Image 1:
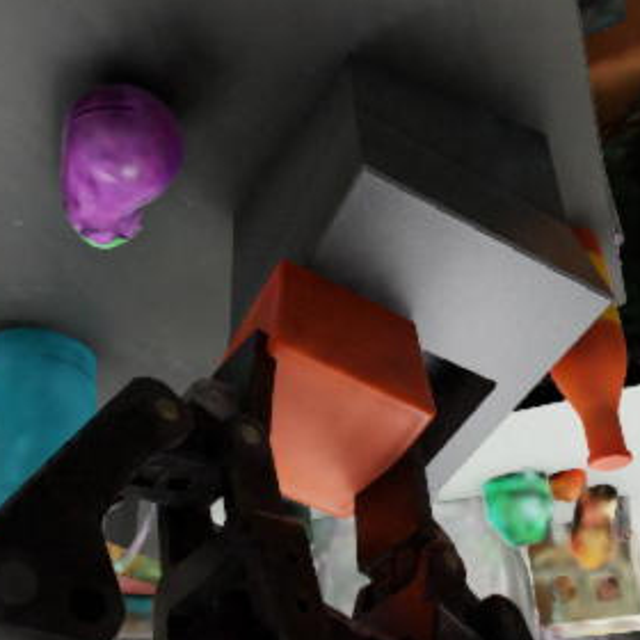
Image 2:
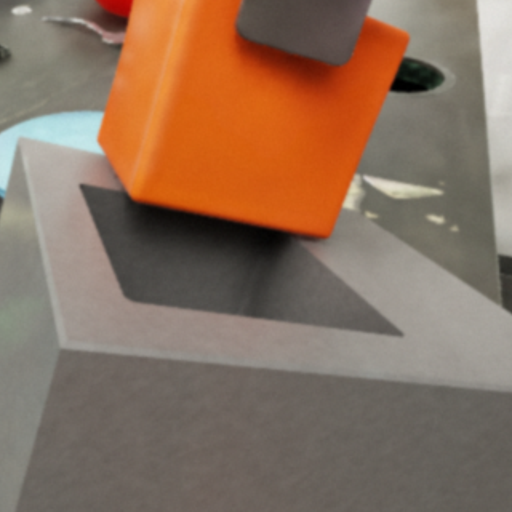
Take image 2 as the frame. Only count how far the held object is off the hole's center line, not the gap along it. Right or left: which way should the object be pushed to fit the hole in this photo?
It should be pushed to the right.
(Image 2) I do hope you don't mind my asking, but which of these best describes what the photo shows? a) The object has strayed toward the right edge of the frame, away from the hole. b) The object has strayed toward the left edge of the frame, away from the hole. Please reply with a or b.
b
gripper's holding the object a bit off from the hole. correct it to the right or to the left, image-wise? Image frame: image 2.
to the right
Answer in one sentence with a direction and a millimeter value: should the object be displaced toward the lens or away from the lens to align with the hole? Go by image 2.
It should be displaced 37.5 mm toward the lens.
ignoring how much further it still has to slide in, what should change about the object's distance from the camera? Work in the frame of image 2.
make it closer
